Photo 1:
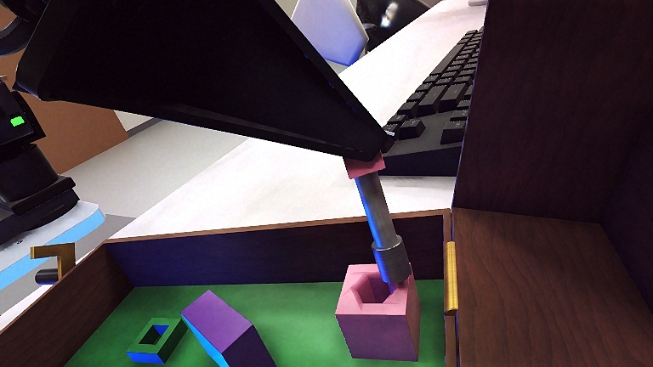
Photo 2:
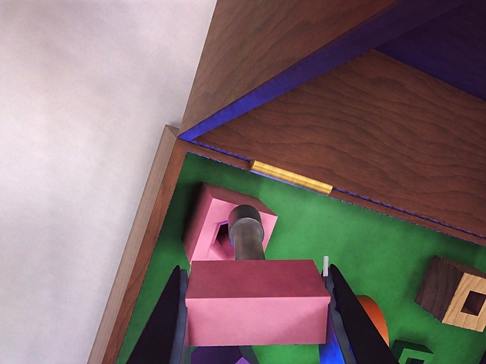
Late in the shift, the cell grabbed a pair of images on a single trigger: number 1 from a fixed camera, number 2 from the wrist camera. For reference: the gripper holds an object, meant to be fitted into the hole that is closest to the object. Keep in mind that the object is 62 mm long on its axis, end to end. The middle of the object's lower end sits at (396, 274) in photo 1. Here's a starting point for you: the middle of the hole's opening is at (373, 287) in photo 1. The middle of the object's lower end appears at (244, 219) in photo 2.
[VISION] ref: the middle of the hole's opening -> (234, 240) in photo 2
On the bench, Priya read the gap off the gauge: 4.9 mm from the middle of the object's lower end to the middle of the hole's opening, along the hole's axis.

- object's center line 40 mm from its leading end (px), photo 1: (365, 174)
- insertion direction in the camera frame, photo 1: [0.28, 0.85, 0.45]
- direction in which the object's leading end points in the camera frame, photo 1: [0.31, 0.92, 0.25]
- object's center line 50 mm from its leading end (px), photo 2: (254, 292)
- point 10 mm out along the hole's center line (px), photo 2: (241, 251)
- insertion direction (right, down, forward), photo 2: [-0.26, -0.23, 0.94]
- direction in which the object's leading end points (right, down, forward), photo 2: [-0.04, -0.26, 0.97]
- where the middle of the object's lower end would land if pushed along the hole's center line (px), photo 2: (240, 215)
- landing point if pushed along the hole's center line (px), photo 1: (399, 284)

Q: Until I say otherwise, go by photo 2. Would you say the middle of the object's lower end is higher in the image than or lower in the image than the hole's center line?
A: higher

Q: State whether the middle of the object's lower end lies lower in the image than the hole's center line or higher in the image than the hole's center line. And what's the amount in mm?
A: higher, 9.4 mm

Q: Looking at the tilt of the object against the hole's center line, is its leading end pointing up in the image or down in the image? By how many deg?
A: up, 1.0 degrees

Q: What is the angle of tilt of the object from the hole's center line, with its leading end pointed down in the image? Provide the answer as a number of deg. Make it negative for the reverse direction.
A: -1.0

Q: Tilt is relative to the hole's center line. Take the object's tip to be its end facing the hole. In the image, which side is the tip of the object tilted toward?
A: Right

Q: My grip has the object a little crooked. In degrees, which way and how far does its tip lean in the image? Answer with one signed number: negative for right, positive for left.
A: -12.5°

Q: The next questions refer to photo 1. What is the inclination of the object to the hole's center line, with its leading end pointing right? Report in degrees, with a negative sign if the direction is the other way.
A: 1.4
